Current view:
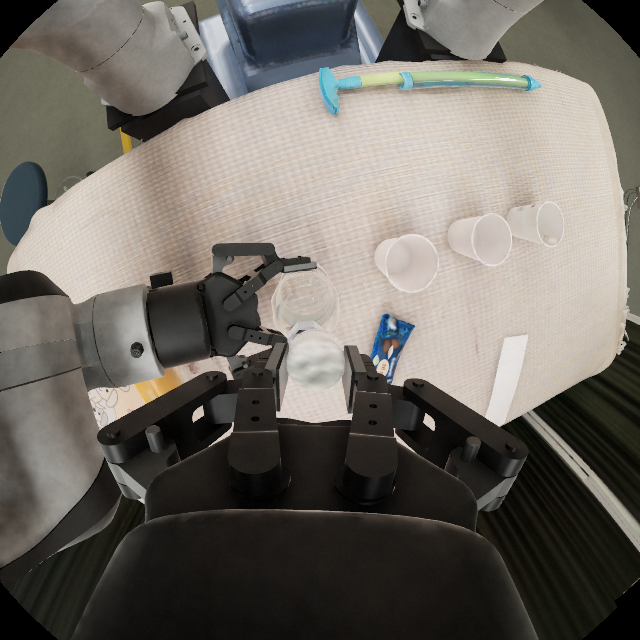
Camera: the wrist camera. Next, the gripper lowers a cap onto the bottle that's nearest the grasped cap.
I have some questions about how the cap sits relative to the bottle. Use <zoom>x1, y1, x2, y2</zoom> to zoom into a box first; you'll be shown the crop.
<zoom>270, 300, 370, 400</zoom>
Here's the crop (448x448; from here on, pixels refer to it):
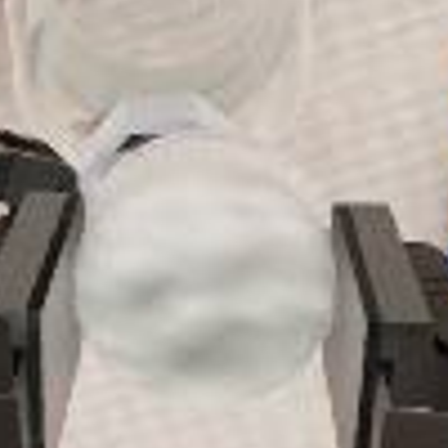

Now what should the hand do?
Swing the cap's rear end 3.2° right and 2.2° away from the camera, pivoting on its leading end. Move the cap 5.0 mm left and 1.1 mm away from the camera. Then guide it straight on.

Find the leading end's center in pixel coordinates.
[206, 243]

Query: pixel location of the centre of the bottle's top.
[166, 203]

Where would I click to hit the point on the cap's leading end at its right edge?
[327, 236]

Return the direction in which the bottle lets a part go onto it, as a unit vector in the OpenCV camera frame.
[-0.06, -0.30, 0.95]

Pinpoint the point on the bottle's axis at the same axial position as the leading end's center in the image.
[168, 253]

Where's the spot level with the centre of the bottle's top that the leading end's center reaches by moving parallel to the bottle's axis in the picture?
[201, 193]
